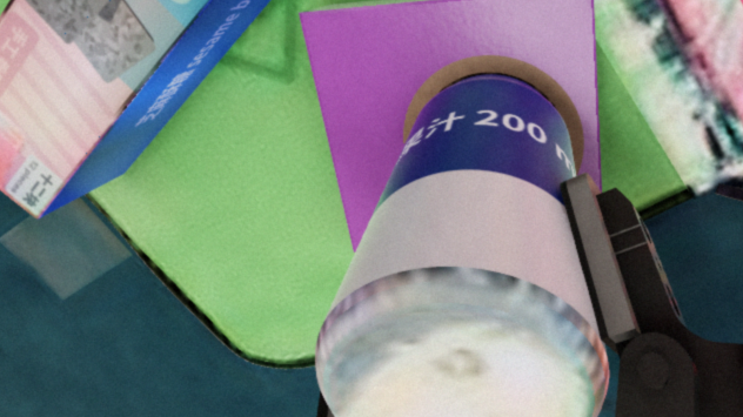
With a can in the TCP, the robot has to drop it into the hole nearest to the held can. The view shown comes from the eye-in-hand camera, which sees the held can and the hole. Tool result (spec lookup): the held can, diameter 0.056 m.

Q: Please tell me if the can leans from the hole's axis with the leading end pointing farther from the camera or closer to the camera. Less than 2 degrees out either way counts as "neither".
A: closer
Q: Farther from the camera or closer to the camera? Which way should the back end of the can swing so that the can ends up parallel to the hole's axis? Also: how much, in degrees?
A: 6 degrees closer
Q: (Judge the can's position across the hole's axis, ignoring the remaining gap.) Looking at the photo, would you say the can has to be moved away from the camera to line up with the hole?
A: Yes
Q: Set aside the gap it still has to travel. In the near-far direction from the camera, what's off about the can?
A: It's too near the camera.
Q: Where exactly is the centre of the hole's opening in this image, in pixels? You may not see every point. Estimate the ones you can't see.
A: x=492, y=144
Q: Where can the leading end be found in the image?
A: x=492, y=135
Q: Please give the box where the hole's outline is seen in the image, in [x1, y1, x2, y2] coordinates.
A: [419, 72, 566, 209]
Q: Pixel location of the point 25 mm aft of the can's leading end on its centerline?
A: x=487, y=173
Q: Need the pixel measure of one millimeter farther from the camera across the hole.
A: 2.3
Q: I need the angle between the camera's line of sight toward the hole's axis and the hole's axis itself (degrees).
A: 24
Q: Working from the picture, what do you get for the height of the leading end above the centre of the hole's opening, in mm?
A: 10.0
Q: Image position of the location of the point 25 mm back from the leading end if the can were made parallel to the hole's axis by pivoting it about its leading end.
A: x=482, y=164
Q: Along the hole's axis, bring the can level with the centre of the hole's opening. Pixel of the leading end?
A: x=495, y=126
